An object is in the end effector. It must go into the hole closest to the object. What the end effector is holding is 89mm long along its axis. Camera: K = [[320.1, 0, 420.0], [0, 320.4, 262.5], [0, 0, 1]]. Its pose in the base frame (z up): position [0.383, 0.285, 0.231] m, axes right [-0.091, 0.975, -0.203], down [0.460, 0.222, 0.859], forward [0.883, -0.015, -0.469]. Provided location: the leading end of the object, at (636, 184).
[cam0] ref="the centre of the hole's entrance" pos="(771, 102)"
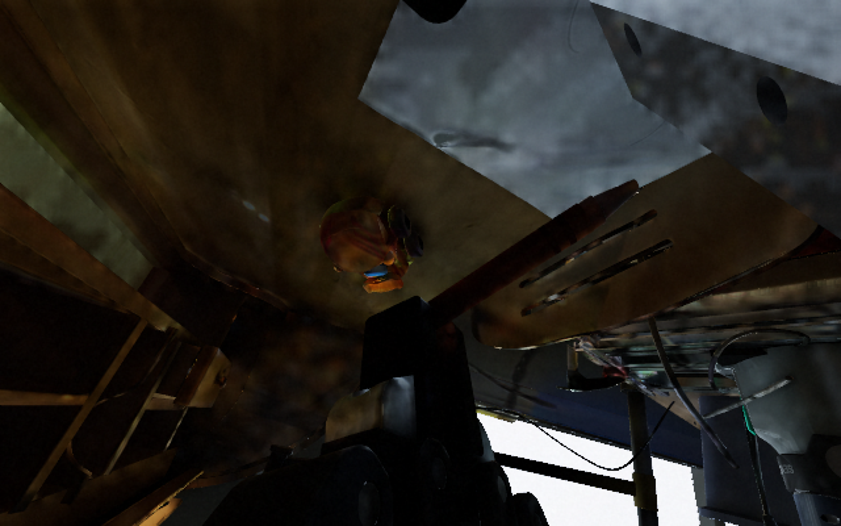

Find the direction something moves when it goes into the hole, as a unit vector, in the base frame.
[-0.72, 0.59, -0.37]

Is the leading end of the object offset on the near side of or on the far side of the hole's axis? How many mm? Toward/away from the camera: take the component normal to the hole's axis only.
0.4 mm to the near side

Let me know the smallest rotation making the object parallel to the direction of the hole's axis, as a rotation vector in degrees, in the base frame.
[4, 9, 8]

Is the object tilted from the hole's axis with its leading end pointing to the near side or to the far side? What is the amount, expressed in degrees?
12.6° to the far side

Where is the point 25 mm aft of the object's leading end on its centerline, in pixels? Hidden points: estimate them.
(550, 239)

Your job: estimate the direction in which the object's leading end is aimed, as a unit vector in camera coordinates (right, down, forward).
[0.79, -0.56, -0.26]

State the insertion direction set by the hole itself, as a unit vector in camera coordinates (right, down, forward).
[0.72, -0.52, -0.47]

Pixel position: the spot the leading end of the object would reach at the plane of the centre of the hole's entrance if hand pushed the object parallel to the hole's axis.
(772, 101)
